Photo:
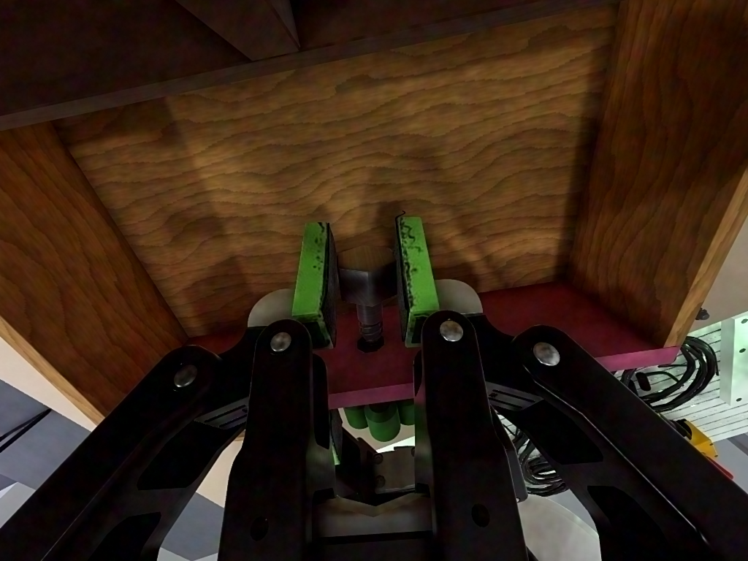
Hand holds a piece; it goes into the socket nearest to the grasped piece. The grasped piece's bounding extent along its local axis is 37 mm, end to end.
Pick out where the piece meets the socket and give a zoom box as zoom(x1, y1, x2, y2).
zoom(300, 250, 430, 380)
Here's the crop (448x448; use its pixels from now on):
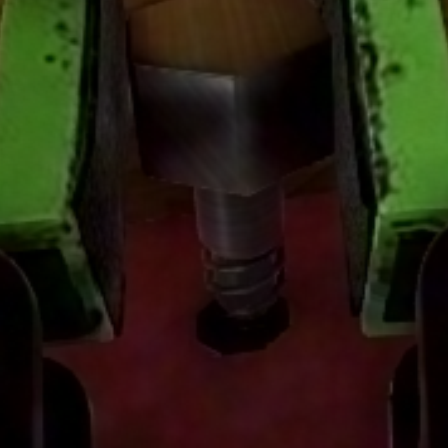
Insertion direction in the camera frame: [0.17, 0.87, 0.47]
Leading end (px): (247, 306)
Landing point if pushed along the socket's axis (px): (250, 321)
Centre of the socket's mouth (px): (241, 314)
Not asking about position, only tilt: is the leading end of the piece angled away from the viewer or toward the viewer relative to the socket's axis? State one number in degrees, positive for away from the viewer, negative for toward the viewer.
2
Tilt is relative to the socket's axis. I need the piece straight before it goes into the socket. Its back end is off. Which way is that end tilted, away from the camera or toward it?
Toward the camera.
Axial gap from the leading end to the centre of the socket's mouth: 2.4 mm
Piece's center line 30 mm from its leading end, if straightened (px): (198, 85)
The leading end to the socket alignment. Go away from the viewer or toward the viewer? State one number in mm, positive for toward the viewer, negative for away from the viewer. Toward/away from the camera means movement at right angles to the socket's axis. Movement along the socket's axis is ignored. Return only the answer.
-1.6
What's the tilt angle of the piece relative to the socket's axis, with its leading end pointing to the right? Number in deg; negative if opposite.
-6
